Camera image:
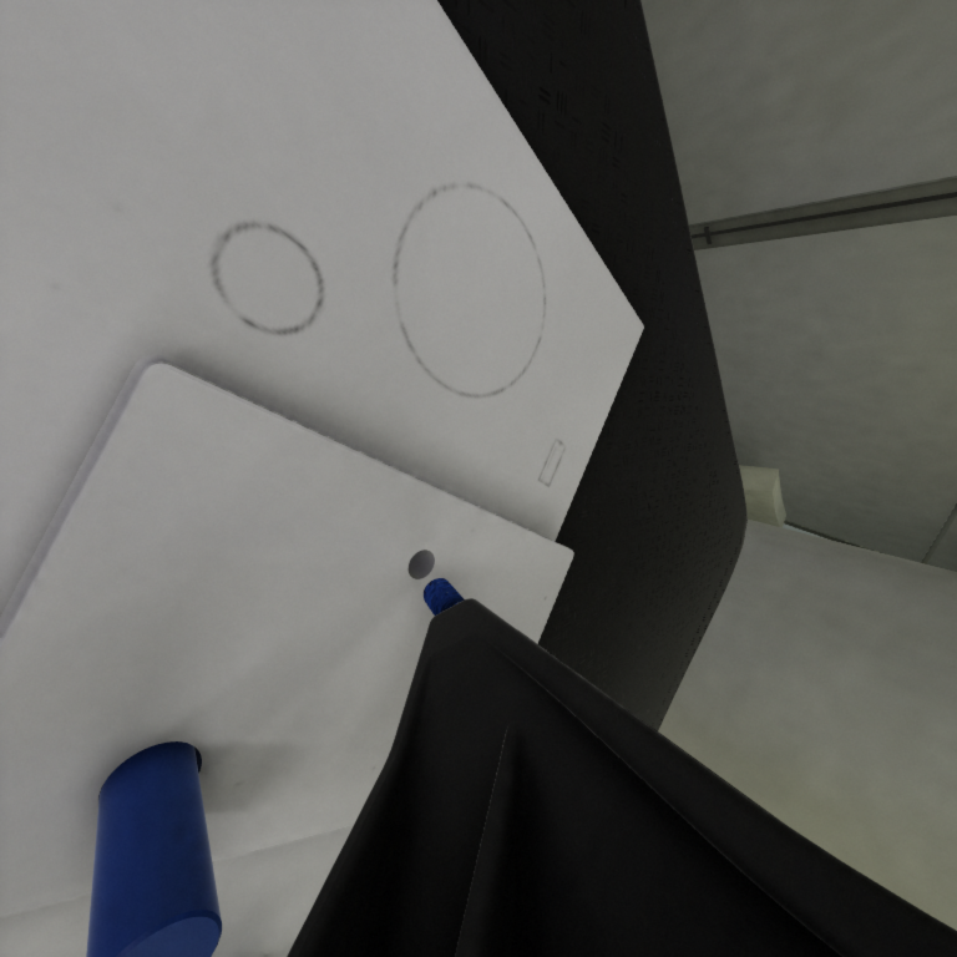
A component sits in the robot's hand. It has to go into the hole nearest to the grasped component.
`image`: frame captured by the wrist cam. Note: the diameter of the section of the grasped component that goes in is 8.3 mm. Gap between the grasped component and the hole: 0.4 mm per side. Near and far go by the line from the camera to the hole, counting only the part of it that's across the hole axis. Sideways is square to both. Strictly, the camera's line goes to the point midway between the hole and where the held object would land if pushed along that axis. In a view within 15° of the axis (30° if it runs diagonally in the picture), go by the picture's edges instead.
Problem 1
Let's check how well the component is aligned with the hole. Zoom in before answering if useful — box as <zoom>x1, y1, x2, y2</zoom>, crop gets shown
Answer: <zoom>360, 500, 490, 630</zoom>
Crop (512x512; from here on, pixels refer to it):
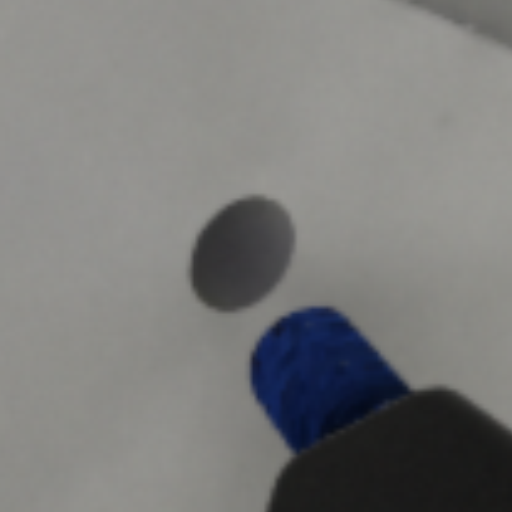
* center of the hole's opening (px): (244, 254)
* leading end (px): (304, 360)
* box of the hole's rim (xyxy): [192, 197, 294, 311]
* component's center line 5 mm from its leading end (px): (327, 389)
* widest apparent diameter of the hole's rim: 123 px
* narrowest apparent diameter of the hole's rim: 91 px
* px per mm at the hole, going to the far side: 10.1
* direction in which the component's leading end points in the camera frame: [-0.40, -0.14, 0.91]
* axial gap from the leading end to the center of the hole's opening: 12 mm
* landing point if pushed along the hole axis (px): (217, 294)
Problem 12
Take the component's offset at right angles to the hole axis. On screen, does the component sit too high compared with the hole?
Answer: No
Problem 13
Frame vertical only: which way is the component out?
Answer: Toward the bottom
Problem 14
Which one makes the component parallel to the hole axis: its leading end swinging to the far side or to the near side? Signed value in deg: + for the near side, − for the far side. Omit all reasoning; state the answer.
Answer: 16
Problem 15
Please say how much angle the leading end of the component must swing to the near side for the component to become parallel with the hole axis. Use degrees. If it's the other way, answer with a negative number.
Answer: 16
